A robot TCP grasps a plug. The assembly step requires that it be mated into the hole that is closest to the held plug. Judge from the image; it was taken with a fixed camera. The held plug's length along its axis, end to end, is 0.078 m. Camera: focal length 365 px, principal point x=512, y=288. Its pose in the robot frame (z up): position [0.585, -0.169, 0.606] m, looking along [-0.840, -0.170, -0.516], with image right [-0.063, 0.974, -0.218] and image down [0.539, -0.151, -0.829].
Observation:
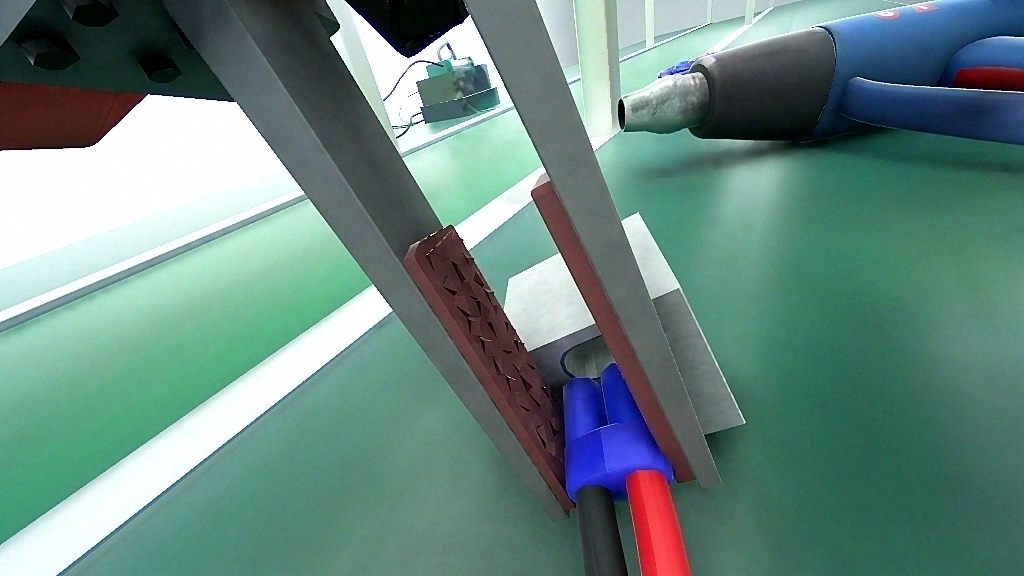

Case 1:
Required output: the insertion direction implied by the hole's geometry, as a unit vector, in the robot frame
[-1.00, 0.02, 0.00]

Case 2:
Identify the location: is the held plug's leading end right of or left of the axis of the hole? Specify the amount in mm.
Left, 2.6 mm

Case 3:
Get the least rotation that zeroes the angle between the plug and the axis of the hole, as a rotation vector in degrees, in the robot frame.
[0, 3, 0]

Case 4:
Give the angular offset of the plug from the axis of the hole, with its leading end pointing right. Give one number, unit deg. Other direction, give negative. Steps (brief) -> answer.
Leading end at x=600, y=382
30 mm back along its center line: x=625, y=524
If it were straight, that would be at x=624, y=530
The difference has a component of 1.9 px right
At about 6.73 px/mm, that's 1.9 / 6.73 = 0.3 mm
Its tail end leans asin(0.3 / 30) = 1° that way, so its leading end points left
Final answer: -1

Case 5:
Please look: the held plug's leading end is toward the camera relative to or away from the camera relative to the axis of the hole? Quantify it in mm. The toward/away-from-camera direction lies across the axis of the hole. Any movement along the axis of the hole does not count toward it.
Away, 6.6 mm

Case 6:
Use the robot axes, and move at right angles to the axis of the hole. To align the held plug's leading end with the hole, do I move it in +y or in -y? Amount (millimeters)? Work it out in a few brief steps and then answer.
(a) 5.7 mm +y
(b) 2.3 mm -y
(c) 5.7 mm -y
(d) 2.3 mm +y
Move right ≈ 2.6 mm, along [0.02, 1.00, 0.04]
Move away from the camera ≈ -6.6 mm, along [0.00, 0.04, -1.00]
y: 2.6 × 1.0 + -6.6 × 0.04 = 2.3 mm
Final answer: d

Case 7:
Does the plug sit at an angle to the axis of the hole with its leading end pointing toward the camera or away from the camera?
Away

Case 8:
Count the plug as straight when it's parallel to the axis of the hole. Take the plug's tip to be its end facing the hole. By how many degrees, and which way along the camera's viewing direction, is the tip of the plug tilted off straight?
3° away from the camera
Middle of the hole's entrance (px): x=607, y=354
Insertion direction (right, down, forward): [0.08, -0.54, 0.84]
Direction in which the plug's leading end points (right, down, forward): [0.08, -0.50, 0.86]
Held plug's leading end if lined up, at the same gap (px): x=608, y=359
